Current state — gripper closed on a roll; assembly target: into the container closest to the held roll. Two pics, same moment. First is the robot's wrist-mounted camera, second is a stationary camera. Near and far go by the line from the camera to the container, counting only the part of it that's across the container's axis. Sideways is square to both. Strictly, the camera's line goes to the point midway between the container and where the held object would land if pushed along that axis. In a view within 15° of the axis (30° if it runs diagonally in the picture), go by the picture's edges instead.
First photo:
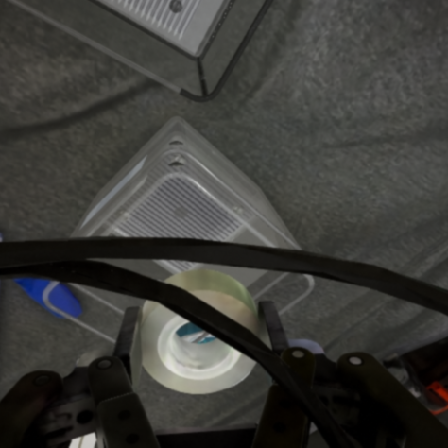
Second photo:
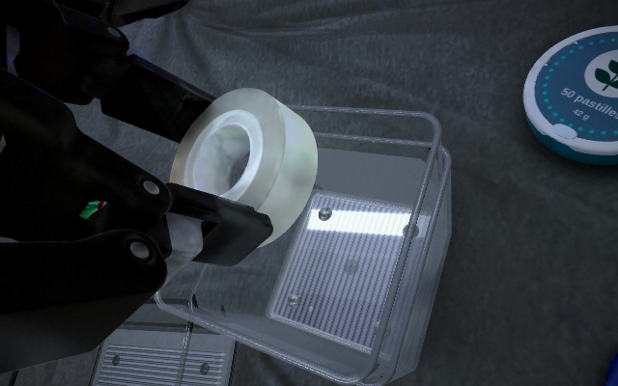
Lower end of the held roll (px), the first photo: (200, 320)
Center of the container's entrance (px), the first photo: (182, 293)
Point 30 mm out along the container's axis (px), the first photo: (183, 339)
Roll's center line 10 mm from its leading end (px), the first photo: (200, 333)
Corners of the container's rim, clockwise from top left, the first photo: (40, 300), (175, 170), (316, 285), (187, 379)
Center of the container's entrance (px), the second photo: (286, 213)
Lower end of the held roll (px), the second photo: (257, 177)
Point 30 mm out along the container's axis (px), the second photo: (245, 179)
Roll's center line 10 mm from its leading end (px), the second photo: (238, 168)
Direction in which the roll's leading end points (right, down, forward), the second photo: [0.58, 0.29, 0.76]
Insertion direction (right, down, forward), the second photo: [0.42, 0.42, 0.81]
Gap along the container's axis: 18.5 mm
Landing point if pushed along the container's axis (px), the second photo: (281, 197)
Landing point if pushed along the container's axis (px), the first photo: (198, 293)
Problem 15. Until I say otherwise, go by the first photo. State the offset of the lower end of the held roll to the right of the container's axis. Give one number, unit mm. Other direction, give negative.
+7.9
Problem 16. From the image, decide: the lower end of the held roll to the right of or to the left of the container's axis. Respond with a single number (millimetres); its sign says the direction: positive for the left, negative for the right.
-7.9
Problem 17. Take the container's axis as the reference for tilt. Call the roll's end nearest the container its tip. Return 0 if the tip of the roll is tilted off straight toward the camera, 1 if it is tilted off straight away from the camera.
1
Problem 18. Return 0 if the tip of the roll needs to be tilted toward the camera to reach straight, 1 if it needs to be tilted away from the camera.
0
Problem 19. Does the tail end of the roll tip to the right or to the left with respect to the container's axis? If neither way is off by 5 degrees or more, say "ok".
ok
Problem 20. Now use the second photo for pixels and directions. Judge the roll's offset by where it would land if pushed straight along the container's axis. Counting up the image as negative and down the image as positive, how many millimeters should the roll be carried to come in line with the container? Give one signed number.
+3.4 mm
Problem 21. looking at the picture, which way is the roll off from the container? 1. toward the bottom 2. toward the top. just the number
2
